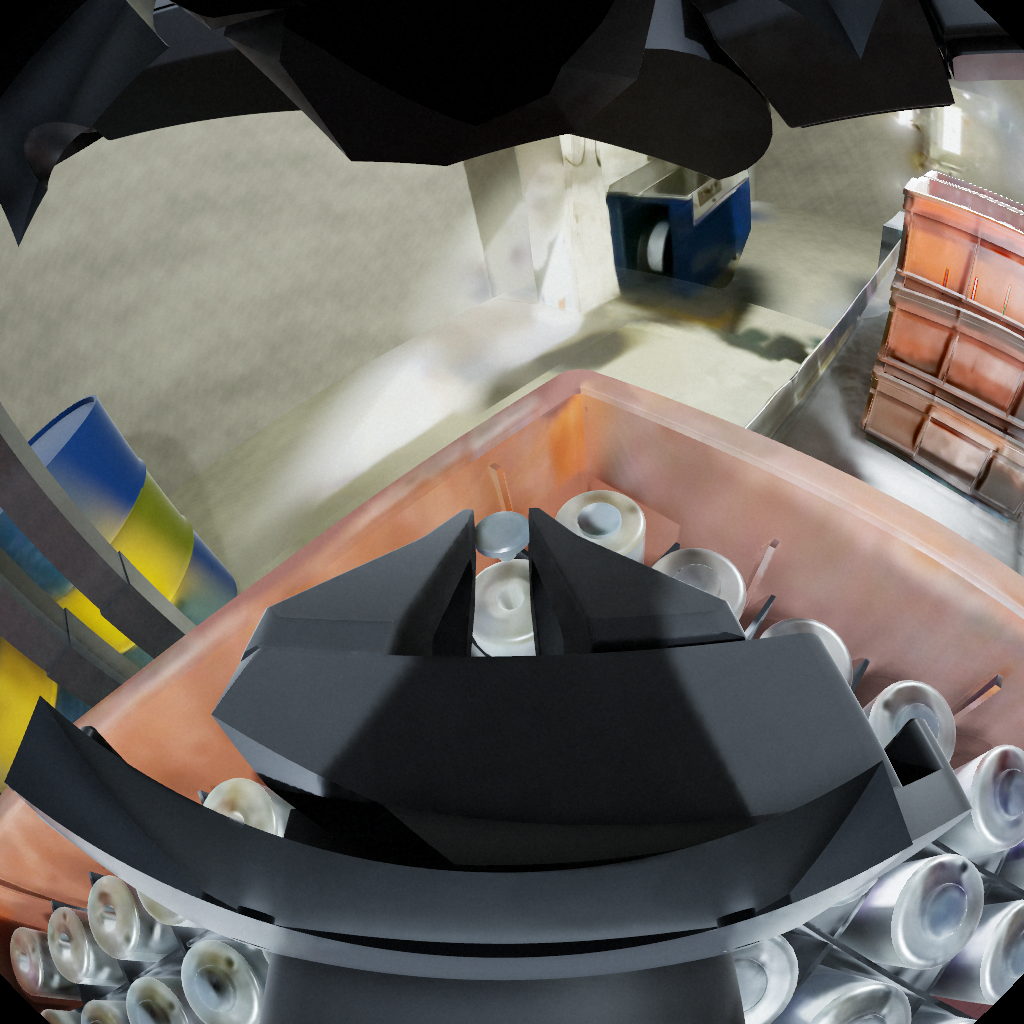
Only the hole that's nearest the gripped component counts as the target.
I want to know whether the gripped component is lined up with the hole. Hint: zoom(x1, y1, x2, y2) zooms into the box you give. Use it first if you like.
zoom(450, 530, 580, 660)
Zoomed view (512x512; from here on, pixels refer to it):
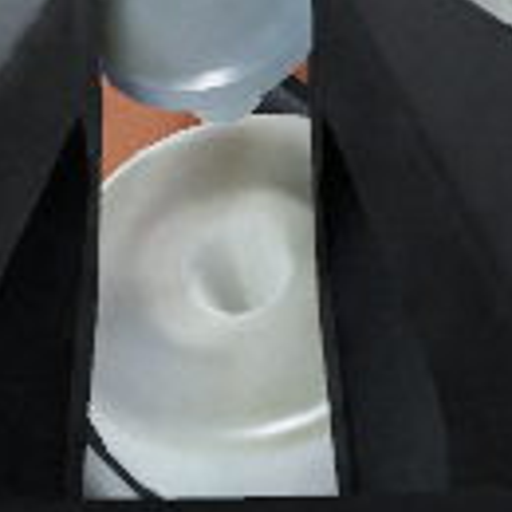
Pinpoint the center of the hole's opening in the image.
(237, 267)
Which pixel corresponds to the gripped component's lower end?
(225, 96)
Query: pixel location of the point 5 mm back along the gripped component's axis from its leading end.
(212, 47)
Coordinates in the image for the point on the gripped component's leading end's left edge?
(189, 107)
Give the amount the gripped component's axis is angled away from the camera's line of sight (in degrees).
45 degrees
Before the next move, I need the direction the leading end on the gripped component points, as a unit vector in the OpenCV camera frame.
[0.17, 0.74, 0.65]
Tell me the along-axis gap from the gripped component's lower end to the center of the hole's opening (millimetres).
25.6 mm
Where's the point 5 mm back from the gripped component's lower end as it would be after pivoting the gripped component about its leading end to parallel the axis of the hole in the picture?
(211, 51)
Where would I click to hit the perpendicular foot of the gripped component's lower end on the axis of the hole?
(172, 72)
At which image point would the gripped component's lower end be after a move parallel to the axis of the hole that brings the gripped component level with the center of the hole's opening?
(285, 291)
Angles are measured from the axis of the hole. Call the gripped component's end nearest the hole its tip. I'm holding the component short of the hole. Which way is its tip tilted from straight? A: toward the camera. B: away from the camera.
A
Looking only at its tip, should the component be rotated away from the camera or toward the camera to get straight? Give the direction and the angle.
Away from the camera, 4°
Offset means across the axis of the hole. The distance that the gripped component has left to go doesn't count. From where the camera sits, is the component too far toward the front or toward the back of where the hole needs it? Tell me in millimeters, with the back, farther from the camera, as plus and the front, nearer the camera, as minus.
-3.7 mm
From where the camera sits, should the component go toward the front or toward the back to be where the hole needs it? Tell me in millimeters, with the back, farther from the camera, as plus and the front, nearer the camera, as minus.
+3.7 mm
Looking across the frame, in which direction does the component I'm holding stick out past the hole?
To the right.
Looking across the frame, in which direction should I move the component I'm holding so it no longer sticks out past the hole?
To the left.
